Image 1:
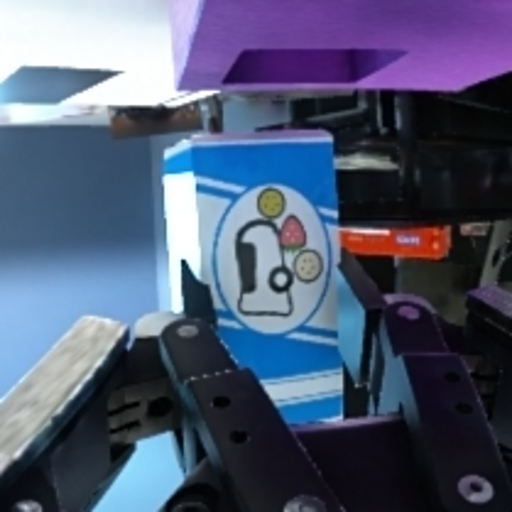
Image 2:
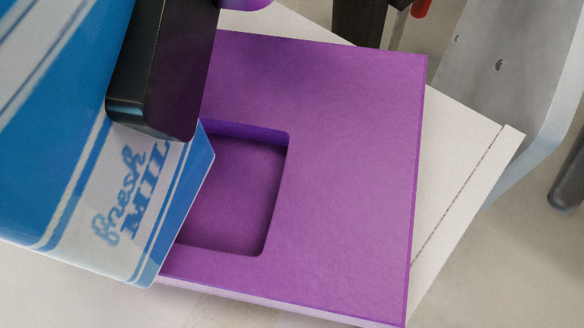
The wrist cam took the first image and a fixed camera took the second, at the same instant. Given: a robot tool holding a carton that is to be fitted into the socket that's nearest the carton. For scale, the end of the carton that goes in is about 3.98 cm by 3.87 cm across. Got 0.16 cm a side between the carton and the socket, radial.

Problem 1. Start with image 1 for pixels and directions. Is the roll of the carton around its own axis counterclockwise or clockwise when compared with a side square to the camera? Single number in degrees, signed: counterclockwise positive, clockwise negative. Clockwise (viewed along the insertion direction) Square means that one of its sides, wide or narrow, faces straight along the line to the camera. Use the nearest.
-18
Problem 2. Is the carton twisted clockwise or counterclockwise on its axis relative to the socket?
Clockwise
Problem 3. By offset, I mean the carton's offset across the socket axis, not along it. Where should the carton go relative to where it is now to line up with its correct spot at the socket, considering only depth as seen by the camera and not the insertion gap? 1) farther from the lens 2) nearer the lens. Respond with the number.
2
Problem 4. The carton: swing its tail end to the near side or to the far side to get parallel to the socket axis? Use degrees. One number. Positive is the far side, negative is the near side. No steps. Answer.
-1
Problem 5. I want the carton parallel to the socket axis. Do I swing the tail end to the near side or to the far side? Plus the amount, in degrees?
1 degree to the near side
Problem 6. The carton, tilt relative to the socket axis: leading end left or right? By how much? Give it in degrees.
1 degree left
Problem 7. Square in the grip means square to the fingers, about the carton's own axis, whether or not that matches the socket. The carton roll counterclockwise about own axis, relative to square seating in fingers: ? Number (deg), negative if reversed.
-9
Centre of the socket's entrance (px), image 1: (308, 68)
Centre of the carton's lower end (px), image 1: (241, 138)
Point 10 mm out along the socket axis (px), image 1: (311, 105)
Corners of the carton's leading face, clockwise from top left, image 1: (162, 148), (191, 133), (333, 128), (280, 142)
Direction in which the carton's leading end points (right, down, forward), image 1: [-0.08, -1.00, -0.06]
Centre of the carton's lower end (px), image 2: (124, 195)
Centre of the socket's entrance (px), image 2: (213, 179)
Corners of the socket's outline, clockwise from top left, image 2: (173, 112), (292, 131), (262, 260), (125, 232)
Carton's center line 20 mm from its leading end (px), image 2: (86, 164)
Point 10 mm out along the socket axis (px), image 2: (205, 166)
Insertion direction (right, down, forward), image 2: [0.05, 0.43, 0.90]
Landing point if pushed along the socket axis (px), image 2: (147, 215)
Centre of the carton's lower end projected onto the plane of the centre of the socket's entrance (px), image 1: (238, 80)
